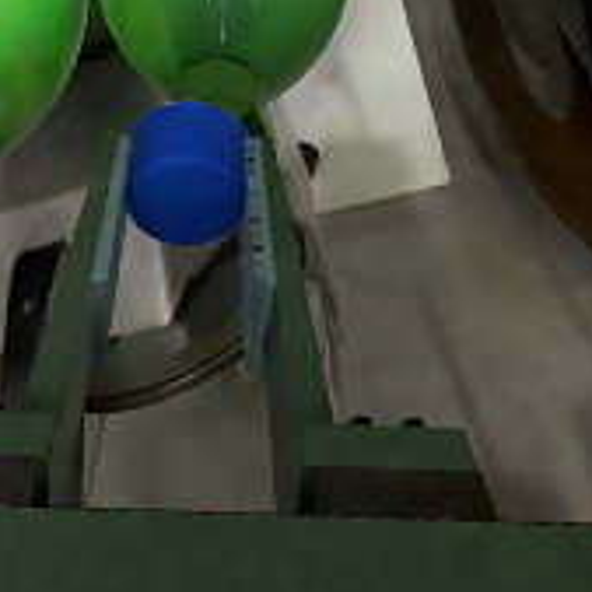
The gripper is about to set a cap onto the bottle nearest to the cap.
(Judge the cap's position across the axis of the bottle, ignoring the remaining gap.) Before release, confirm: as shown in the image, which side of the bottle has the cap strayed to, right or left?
Left

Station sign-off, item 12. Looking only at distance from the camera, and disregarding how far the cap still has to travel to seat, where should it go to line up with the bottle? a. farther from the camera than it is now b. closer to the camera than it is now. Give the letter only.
b

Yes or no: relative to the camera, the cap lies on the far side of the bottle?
Yes
